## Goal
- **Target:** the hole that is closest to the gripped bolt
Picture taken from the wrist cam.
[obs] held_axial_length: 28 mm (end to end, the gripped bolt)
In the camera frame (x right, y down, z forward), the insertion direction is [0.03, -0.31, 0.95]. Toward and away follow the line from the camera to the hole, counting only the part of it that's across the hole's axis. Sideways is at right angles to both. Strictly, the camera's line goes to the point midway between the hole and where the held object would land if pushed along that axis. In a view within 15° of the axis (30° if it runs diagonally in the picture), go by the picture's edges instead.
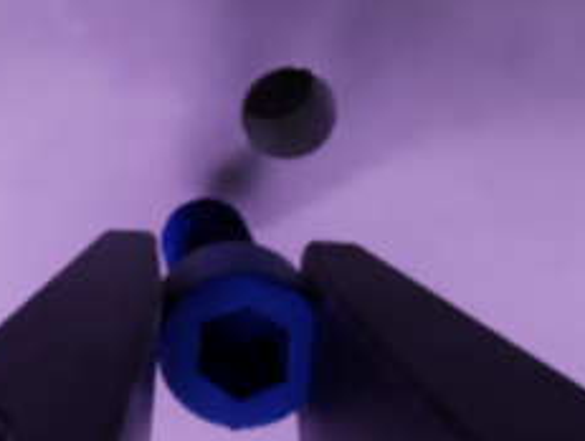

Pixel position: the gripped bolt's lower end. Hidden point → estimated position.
(204, 238)
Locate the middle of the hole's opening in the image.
(289, 113)
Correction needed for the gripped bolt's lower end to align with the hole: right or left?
Right
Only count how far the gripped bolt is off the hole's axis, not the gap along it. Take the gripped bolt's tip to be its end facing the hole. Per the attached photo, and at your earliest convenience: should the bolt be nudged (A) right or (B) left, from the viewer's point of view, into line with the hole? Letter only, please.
A
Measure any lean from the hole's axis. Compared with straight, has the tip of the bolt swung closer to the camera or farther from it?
farther
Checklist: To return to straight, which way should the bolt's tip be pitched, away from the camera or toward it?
The tip should be pitched 3.1° toward the camera.
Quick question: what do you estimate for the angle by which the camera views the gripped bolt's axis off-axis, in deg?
18.0°
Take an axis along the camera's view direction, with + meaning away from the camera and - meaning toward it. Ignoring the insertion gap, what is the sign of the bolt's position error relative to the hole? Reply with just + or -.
+
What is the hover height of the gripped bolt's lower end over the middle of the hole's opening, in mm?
5.2 mm
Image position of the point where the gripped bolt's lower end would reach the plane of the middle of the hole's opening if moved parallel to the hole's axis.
(200, 219)
